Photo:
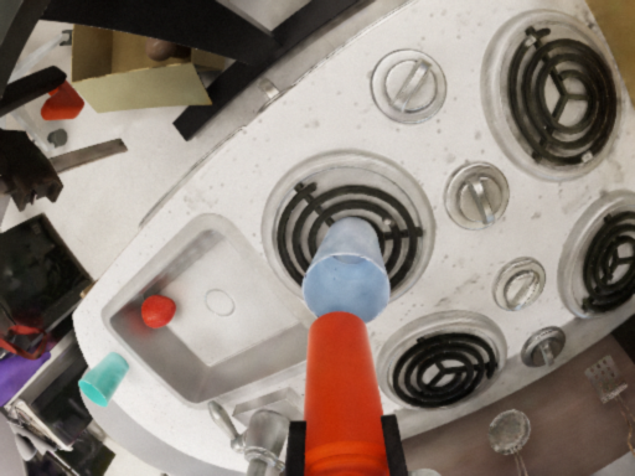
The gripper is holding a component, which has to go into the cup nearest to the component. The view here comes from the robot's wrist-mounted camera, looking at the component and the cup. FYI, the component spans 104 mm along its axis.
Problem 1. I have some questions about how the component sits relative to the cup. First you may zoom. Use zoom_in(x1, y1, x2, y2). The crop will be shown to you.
zoom_in(210, 176, 510, 476)
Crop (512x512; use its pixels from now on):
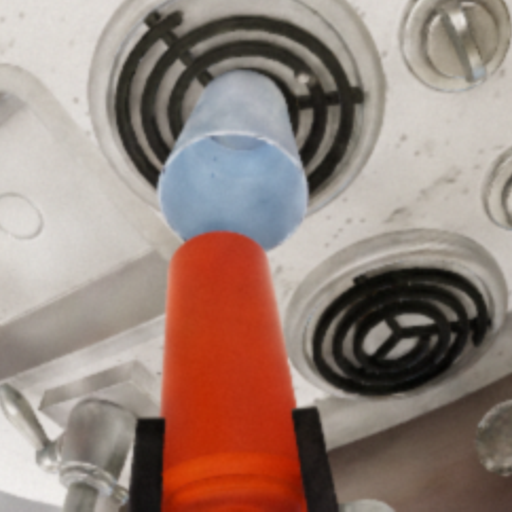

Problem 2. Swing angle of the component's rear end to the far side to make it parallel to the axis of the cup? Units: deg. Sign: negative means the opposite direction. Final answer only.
1

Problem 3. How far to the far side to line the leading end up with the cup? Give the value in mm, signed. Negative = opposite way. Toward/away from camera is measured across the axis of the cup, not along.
-23.2

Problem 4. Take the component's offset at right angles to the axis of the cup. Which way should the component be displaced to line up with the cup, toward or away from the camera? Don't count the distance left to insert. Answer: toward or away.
toward

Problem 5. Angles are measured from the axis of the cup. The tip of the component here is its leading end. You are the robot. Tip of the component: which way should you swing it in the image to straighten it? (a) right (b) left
a

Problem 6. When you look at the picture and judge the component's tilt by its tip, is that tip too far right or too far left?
The tip is too far left.
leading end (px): [219, 269]
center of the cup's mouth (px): [232, 199]
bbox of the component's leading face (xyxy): [168, 228, 269, 306]
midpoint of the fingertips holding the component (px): [230, 427]
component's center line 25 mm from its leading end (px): [222, 322]
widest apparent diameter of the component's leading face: 101 px
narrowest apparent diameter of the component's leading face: 77 px
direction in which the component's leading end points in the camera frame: [0.01, -0.38, 0.93]
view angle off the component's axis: 39 degrees
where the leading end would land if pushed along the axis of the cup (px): [220, 255]
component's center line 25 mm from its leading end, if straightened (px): [212, 323]
